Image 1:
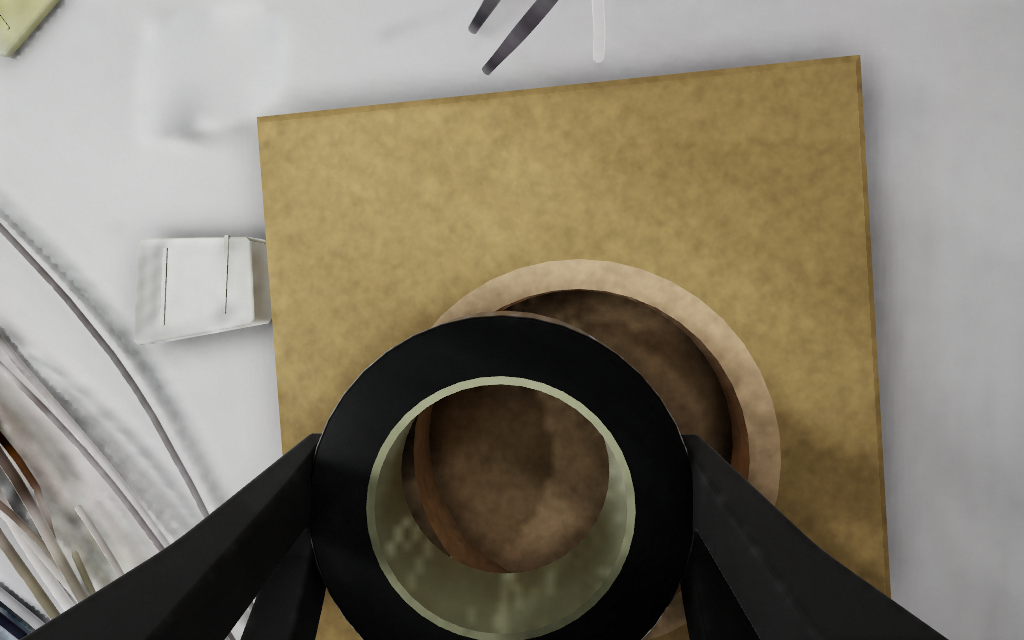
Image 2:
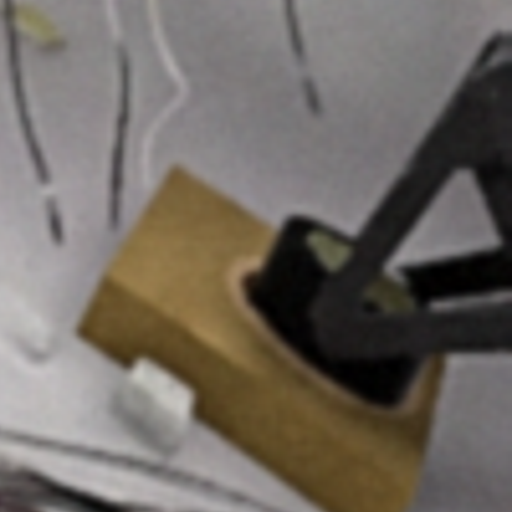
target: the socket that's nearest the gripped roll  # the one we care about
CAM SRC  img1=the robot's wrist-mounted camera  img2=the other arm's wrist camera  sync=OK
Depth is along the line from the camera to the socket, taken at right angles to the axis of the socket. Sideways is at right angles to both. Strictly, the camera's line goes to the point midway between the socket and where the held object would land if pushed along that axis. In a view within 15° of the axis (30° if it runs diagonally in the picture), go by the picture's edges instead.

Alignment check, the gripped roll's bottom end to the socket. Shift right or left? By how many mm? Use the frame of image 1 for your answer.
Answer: 12.8 mm right

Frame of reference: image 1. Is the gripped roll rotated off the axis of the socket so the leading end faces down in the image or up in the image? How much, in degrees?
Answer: 1° up

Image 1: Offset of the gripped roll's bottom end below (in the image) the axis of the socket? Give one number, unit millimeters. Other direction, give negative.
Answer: +2.4
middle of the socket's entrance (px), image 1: [577, 456]
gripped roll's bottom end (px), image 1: [505, 470]
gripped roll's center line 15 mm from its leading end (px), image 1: [501, 497]
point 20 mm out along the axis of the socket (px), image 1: [576, 487]
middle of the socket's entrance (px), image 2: [325, 333]
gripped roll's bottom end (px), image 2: [327, 345]
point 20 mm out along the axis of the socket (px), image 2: [358, 268]
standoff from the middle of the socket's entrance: 2.3 mm
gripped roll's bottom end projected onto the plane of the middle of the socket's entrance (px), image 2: [323, 352]
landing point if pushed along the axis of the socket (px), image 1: [506, 467]

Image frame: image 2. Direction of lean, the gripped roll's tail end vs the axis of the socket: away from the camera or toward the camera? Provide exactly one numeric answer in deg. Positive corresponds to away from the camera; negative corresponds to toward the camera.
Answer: +5

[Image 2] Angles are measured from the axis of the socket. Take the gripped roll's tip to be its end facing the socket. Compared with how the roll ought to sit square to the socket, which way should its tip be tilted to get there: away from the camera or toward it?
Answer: Away from the camera
